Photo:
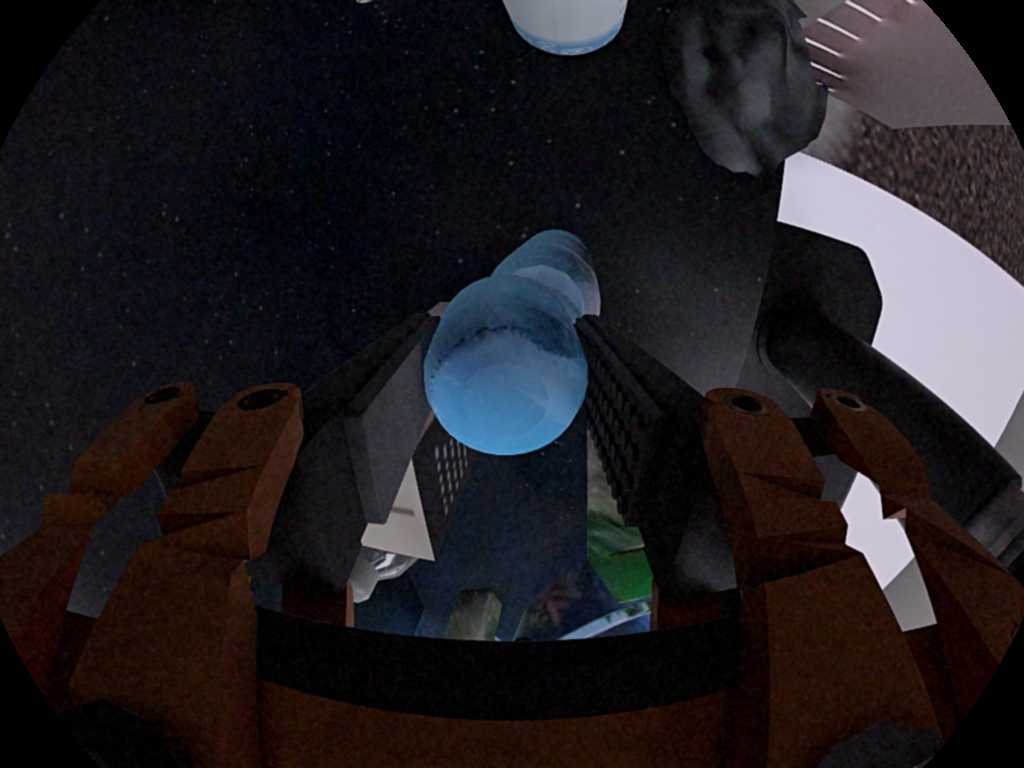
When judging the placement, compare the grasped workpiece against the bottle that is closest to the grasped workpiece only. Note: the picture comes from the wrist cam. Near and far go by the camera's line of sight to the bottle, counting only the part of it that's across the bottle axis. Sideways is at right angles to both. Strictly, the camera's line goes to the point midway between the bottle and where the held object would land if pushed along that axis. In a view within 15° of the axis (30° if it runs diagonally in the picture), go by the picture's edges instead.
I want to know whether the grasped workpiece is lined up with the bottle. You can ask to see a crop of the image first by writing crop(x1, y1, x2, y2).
crop(330, 220, 620, 510)
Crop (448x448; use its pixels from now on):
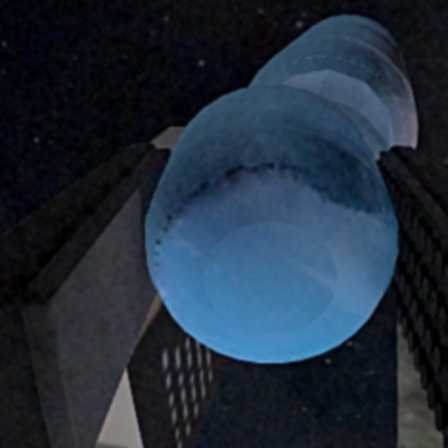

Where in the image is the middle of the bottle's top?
(310, 178)

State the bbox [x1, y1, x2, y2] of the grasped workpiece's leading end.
[168, 85, 375, 276]

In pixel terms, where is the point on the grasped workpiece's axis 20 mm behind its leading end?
(271, 238)

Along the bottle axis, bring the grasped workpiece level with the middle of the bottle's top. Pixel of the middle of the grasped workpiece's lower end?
(277, 176)

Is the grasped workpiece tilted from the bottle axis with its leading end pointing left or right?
left

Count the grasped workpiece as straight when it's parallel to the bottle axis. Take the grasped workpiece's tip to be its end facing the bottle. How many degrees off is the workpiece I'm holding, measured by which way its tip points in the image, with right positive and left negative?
-10°
